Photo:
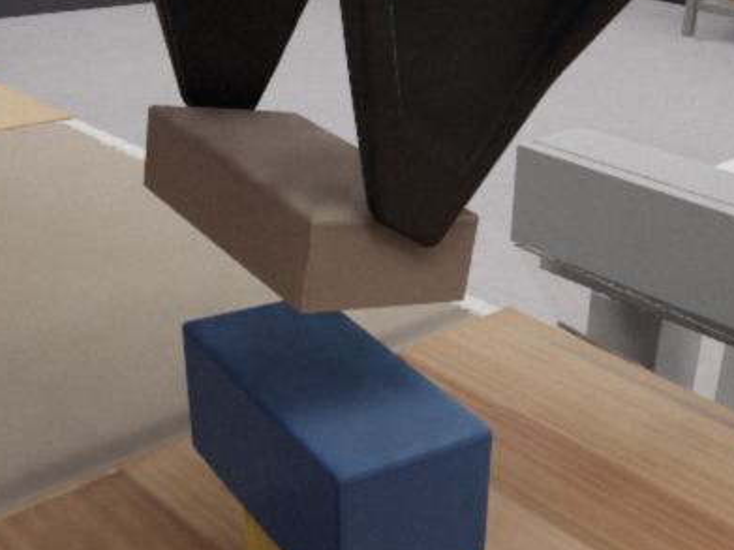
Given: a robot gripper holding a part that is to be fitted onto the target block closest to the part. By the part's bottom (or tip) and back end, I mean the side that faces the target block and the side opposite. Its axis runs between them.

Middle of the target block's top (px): (326, 369)
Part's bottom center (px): (293, 238)
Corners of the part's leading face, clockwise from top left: (141, 184), (288, 184), (467, 301), (300, 314)
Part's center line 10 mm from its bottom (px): (299, 178)
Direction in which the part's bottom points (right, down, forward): [-0.18, 0.90, 0.41]
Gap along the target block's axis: 2.1 cm
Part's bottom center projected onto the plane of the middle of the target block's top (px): (297, 353)

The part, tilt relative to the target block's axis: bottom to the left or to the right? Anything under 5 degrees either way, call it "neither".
Left

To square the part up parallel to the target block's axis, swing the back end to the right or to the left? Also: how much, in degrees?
Left, 8 degrees

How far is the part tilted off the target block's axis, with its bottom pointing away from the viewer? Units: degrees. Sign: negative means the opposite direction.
-4

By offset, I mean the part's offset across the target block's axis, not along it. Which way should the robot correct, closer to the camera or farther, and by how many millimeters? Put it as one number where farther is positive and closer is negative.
-6 mm

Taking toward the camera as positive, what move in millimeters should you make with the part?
6 mm

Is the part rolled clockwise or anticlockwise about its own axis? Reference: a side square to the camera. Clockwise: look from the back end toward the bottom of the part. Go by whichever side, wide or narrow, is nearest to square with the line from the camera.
Anticlockwise

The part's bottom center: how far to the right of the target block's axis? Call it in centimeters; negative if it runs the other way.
-0.5

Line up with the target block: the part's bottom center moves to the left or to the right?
Right
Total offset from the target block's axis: 0.8 cm
